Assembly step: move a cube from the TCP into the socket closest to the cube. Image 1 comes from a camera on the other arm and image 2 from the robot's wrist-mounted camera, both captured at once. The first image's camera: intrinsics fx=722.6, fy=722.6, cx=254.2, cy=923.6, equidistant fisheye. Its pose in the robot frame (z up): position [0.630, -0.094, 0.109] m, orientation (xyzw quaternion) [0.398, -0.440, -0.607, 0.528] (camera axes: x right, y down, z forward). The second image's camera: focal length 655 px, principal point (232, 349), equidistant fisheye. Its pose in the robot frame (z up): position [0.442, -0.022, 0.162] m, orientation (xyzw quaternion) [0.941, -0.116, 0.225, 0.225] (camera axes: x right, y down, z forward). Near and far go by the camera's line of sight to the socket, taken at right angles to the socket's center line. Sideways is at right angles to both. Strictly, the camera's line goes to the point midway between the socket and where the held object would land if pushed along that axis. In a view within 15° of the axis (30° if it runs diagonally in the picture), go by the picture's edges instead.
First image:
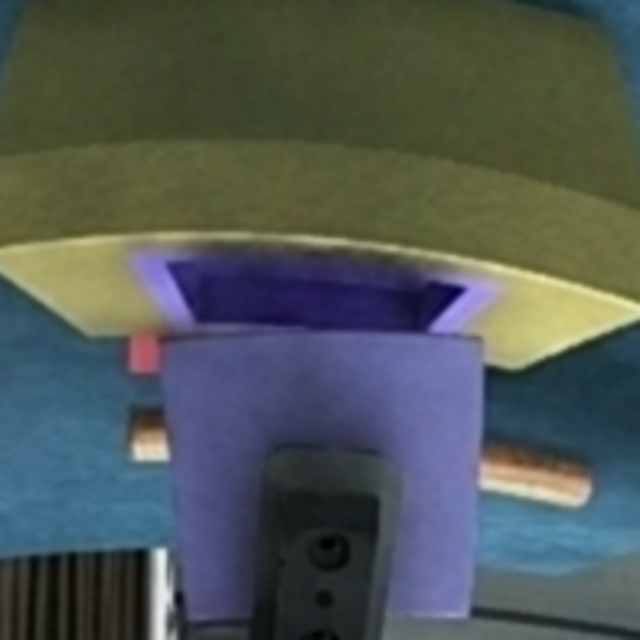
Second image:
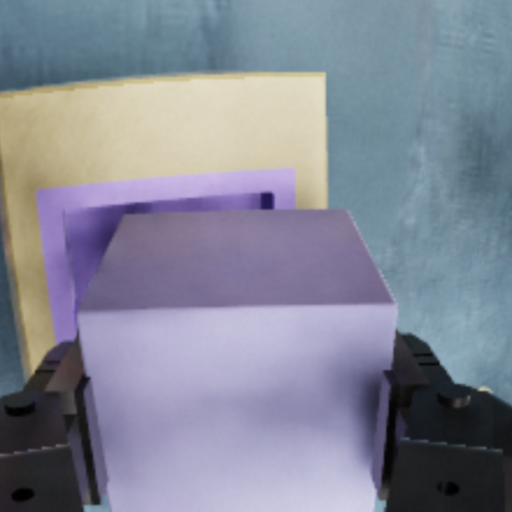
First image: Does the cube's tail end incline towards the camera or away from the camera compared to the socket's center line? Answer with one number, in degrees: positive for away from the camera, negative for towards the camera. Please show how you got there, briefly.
If it were straight, the cube would be seen about 77° from end-on
It's seen about 89° from end-on
Its tail end leans 89 - 77 = 12° away from the camera, so its leading end points towards the camera
Final answer: 12
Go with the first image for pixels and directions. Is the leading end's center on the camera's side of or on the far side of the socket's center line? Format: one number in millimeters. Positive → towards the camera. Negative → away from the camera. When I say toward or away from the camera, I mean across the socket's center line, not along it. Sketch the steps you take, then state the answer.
The first image: leading end at (314, 332), socket at (311, 302)
The second image: leading end at (238, 310), socket at (176, 301)
Let g be the gap along the axis, d the offset away from the first image's camera, and s the offset to the right in the first image
s ≈ 1.0 mm
In the first image it looks 6.0 mm out along the axis: 0.96 g + 0.27 d = 6.0
In the second image it looks 12.9 mm across the axis (right is positive): -0.97 d - 0.25 s = 12.9
Solving: g = 10.1 mm, d = -13.6 mm
Final answer: 13.6
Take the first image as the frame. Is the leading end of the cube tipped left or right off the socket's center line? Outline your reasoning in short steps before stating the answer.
Leading end at (314, 332)
20 mm back along its center line: (318, 431)
If it were straight, that would be at (307, 431)
The difference has a component of 11.3 px right
At about 5.41 px/mm, that's 11.3 / 5.41 = 2.1 mm
Its tail end leans asin(2.1 / 20) = 6° that way, so its leading end points left
Final answer: left
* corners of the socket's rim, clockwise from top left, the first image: (163, 261), (468, 287), (416, 341), (196, 323)
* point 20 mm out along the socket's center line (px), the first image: (304, 390)
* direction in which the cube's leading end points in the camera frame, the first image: [-0.06, -0.70, -0.71]
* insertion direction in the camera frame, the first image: [0.06, -0.83, -0.56]
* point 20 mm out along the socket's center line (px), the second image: (187, 329)
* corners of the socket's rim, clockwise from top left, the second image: (61, 210), (273, 191), (277, 381), (87, 404)
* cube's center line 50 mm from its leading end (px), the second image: (239, 440)
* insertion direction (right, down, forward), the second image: [-0.20, -0.38, 0.90]
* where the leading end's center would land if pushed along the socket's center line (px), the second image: (230, 297)
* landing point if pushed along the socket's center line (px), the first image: (318, 284)
